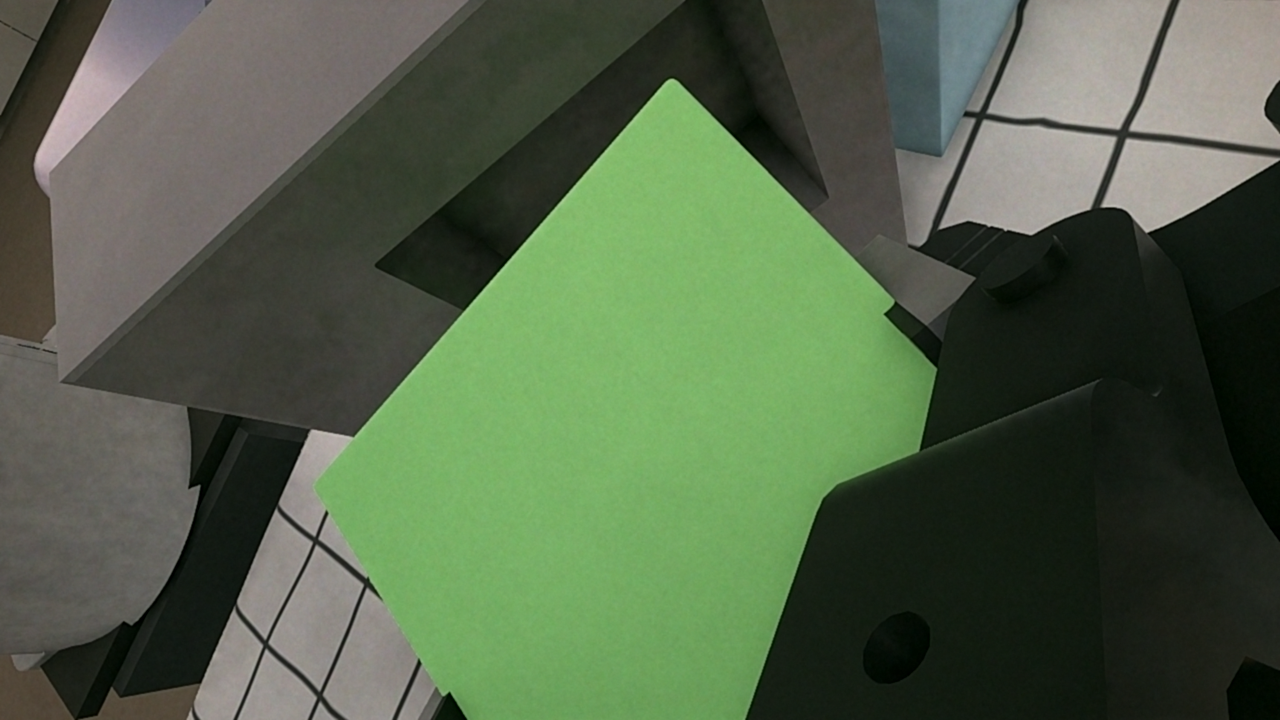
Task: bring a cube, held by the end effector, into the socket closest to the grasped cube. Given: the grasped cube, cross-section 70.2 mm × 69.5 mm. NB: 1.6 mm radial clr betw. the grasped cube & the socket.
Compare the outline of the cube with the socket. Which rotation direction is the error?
Counterclockwise

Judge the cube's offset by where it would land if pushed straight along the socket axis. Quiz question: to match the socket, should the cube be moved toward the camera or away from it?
Away from it

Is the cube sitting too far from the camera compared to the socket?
No

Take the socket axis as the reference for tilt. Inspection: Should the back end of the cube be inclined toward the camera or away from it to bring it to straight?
The back end should be inclined 12° toward the camera.

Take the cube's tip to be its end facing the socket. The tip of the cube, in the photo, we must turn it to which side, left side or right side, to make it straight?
right

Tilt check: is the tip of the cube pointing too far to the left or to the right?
left

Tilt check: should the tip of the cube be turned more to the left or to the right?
right

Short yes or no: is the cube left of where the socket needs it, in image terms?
Yes

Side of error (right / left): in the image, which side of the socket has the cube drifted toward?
Left

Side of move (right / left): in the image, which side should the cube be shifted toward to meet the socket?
Right
